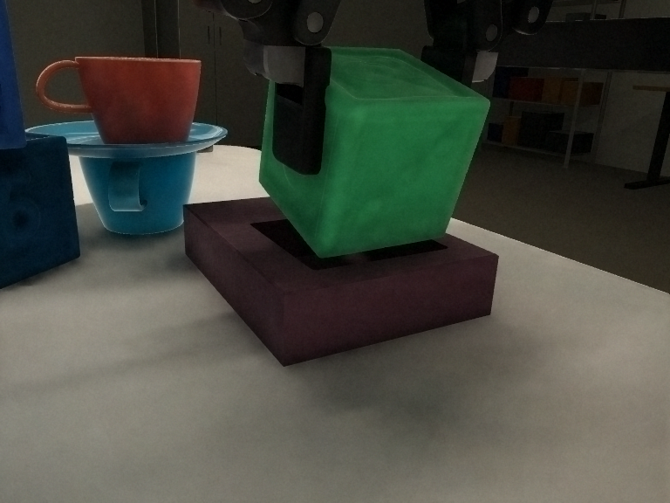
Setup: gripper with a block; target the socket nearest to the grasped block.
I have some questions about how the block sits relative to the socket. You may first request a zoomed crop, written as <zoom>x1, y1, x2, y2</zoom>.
<zoom>170, 0, 540, 370</zoom>
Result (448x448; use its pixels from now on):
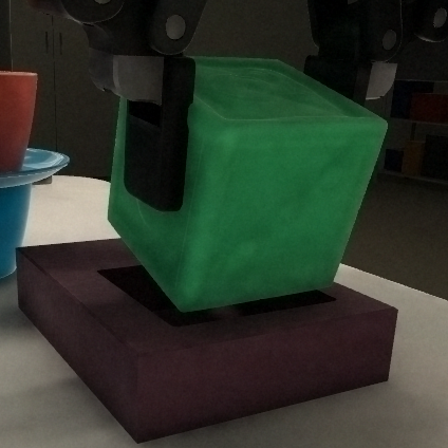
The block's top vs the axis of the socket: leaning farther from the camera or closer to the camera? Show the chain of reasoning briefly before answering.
If it were straight, the block would be seen about 75° from end-on
It's seen about 61° from end-on
Its top leans 75 - 61 = 14° closer to the camera, so its bottom points farther from the camera
So: closer
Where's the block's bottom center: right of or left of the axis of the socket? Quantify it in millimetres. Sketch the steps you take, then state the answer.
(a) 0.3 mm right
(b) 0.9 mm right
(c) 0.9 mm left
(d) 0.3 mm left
Bottom at (216,253), socket at (211,284)
Gap along the axis ≈ 10.2 mm
Pushed straight in, it lands at (214,284)
Its miss has a component of 2.7 px right
Scale that way ≈ 3.13 px/mm
Offset = 2.7 / 3.13 = 0.9 mm
So: b
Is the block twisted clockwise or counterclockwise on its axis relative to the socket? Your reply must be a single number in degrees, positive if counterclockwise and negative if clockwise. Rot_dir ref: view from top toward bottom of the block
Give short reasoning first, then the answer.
Across its bottom, its midline runs from (138,263) to (284,244)
Matched to the socket, that would run from (138,263) to (285,245)
So it's rolled about 1° counterclockwise
So: 1
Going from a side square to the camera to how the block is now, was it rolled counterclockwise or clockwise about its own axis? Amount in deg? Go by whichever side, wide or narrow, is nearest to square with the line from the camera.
36 degrees counterclockwise
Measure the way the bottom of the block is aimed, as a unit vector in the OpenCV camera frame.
[-0.17, 0.81, 0.56]
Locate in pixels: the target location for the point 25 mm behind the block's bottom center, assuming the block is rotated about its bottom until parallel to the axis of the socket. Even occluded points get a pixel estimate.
(219,173)
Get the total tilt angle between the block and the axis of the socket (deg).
17
